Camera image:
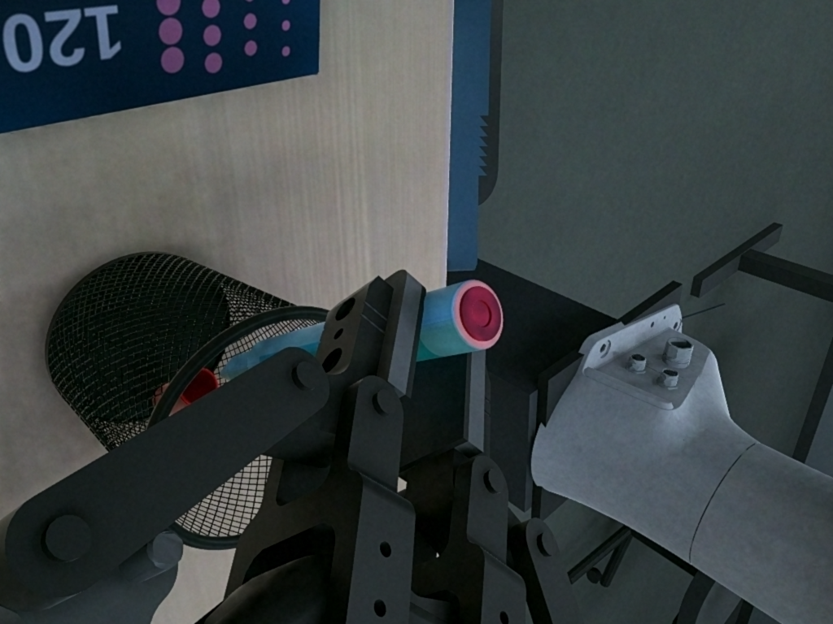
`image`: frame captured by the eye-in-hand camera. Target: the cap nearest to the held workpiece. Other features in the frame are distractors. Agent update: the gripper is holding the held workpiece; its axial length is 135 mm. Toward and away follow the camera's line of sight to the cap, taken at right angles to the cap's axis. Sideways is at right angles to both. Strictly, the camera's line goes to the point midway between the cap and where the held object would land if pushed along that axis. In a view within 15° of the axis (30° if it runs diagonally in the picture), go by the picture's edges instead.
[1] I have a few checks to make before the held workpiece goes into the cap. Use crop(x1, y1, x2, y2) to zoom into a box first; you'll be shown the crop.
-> crop(170, 330, 280, 440)
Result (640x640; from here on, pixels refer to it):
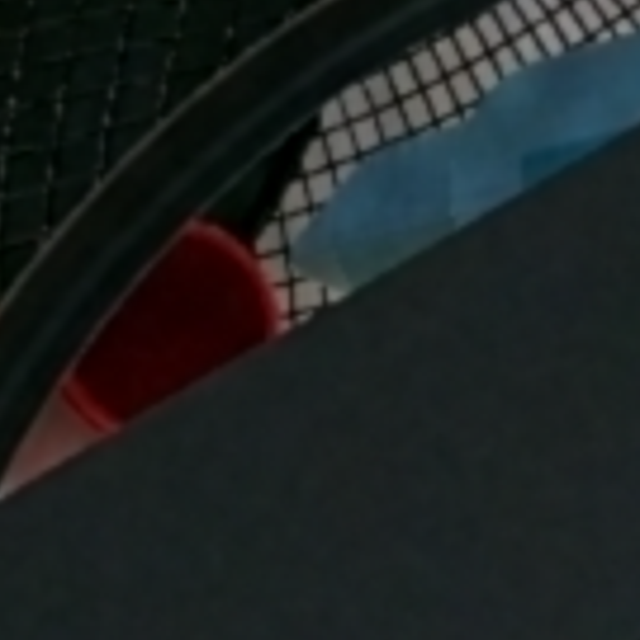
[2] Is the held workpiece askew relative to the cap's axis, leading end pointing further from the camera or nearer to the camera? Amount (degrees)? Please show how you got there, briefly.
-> If it were straight, the held workpiece would be seen about 22° from end-on
It's seen about 25° from end-on
Its tail end leans 25 - 22 = 3° further from the camera, so its leading end points nearer to the camera
Answer: nearer, 3°
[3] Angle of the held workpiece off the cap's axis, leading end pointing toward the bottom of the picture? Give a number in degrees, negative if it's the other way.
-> -5
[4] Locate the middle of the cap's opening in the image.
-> (168, 331)
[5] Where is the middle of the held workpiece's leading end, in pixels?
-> (311, 255)
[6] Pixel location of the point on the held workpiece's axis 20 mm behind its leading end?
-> (455, 221)
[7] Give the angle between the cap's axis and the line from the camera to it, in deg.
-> 20°
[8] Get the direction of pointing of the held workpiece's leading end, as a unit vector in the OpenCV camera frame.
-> [-0.64, 0.17, 0.75]
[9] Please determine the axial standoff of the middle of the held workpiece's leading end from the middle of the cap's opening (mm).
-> 28.4 mm
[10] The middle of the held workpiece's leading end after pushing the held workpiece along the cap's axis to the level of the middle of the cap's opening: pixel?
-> (167, 320)
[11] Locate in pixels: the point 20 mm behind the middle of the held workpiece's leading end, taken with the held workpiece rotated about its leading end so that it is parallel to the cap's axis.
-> (428, 202)
